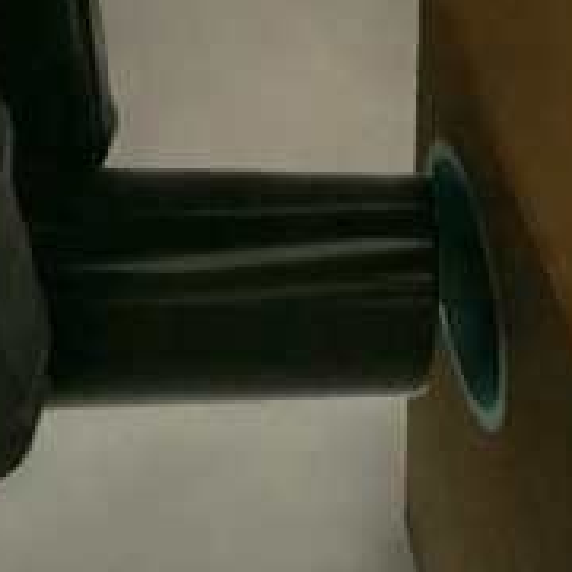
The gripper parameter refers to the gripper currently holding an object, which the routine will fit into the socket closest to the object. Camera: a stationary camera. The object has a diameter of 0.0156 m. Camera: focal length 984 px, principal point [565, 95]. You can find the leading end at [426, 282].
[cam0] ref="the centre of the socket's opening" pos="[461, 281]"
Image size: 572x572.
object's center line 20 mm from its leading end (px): [123, 285]
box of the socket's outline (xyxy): [429, 155, 500, 411]
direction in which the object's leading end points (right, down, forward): [0.96, 0.04, 0.27]
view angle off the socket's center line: 78 degrees
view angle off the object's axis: 82 degrees
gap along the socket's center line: 3.2 mm
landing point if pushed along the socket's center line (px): [468, 273]
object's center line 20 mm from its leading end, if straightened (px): [123, 346]

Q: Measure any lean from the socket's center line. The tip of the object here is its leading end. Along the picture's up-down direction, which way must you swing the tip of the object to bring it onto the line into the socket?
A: Upward

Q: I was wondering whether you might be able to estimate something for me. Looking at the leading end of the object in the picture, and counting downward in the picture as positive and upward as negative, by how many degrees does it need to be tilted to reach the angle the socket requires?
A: -11°

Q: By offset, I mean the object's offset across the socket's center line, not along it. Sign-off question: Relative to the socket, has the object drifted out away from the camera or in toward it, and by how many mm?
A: In toward the camera, 3.3 mm

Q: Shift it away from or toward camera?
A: Away
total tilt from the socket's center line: 11 degrees
